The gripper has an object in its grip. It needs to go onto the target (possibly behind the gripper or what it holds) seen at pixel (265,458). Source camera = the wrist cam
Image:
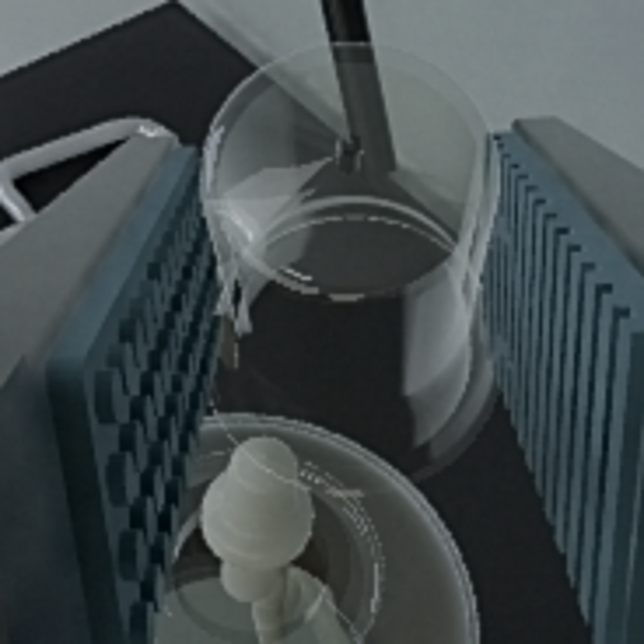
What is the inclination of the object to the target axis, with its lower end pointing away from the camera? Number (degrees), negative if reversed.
16

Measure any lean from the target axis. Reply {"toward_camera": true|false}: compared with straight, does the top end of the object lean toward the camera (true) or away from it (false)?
{"toward_camera": true}

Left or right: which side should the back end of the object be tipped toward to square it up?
Right

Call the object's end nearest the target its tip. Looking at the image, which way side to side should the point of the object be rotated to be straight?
Left

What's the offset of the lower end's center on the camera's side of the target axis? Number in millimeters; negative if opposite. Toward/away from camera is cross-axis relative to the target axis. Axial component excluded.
7

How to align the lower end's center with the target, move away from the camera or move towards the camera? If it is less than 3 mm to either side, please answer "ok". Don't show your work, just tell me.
Away

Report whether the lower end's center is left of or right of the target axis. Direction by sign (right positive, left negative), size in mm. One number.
9

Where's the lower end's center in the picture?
(353, 352)

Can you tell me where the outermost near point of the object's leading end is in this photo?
(334, 497)

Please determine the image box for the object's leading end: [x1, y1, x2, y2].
[203, 217, 503, 497]

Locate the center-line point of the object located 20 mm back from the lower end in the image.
(351, 274)

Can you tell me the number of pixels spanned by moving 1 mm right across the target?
6.8

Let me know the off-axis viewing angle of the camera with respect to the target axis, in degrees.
32

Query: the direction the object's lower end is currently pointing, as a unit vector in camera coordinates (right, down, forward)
[0.03, 0.28, 0.96]

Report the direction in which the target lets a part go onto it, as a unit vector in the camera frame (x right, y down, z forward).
[-0.12, 0.52, 0.84]

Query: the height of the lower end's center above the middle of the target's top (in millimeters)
38

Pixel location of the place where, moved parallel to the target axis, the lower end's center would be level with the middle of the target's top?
(317, 511)

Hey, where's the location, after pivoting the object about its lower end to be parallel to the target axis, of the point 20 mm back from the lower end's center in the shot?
(380, 230)

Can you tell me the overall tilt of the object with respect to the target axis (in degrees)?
17
